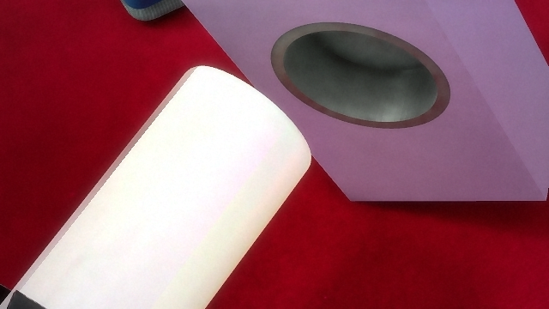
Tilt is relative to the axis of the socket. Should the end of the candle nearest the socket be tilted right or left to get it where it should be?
left
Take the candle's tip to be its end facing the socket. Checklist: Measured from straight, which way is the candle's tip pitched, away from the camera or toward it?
The tip is pitched 6° toward the camera.
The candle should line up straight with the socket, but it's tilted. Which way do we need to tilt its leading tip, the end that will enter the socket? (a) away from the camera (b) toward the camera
a
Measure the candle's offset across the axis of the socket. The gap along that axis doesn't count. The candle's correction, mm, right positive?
29.9 mm
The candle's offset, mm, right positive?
-29.9 mm
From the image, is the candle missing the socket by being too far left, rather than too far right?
Yes
